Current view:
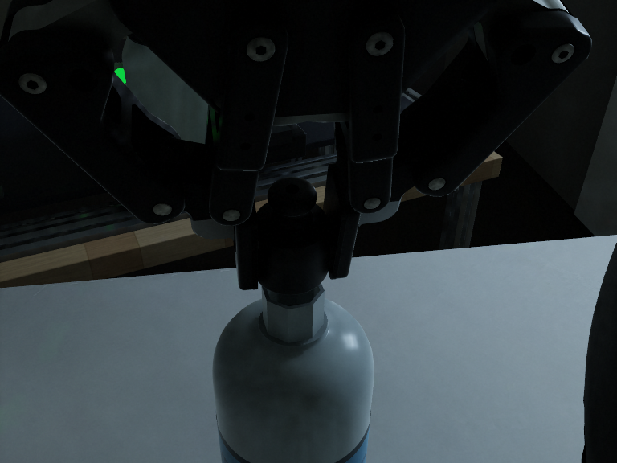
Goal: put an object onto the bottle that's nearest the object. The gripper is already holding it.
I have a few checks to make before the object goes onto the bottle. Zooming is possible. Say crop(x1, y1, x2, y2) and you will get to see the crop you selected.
crop(180, 110, 430, 360)
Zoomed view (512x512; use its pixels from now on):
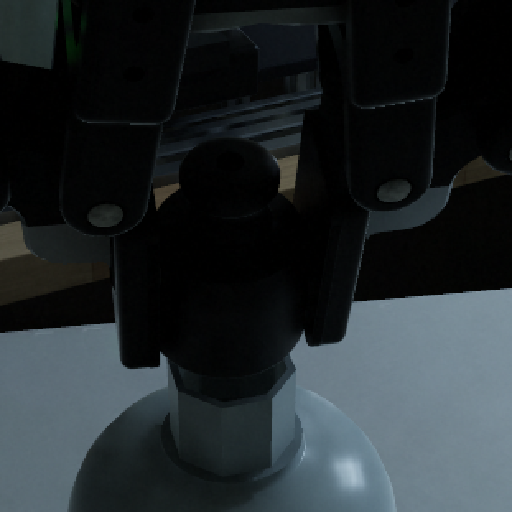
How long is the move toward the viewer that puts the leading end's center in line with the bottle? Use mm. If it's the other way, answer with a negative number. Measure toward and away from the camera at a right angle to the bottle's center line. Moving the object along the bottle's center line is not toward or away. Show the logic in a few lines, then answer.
Leading end at (225, 319), bottle at (231, 364)
Gap along the axis ≈ 6.1 mm
Pushed straight on, it lands at (225, 346)
Its miss has a component of 17.6 px away from the viewer
Scale that way ≈ 3.68 px/mm
Offset = 17.6 / 3.68 = 4.8 mm
Answer: 4.8
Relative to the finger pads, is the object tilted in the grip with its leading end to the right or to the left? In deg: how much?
0°
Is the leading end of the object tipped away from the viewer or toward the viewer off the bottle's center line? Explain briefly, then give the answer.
Leading end at (225, 319)
30 mm back along its center line: (229, 193)
If it were straight, that would be at (223, 172)
The difference has a component of 18.6 px toward the viewer
At about 3.36 px/mm, that's 18.6 / 3.36 = 5.5 mm
Its top leans asin(5.5 / 30) = 11° that way, so its leading end points away from the viewer
Answer: Away
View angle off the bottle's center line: 50°
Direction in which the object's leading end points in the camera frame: [-0.04, 0.70, 0.71]
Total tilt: 11°
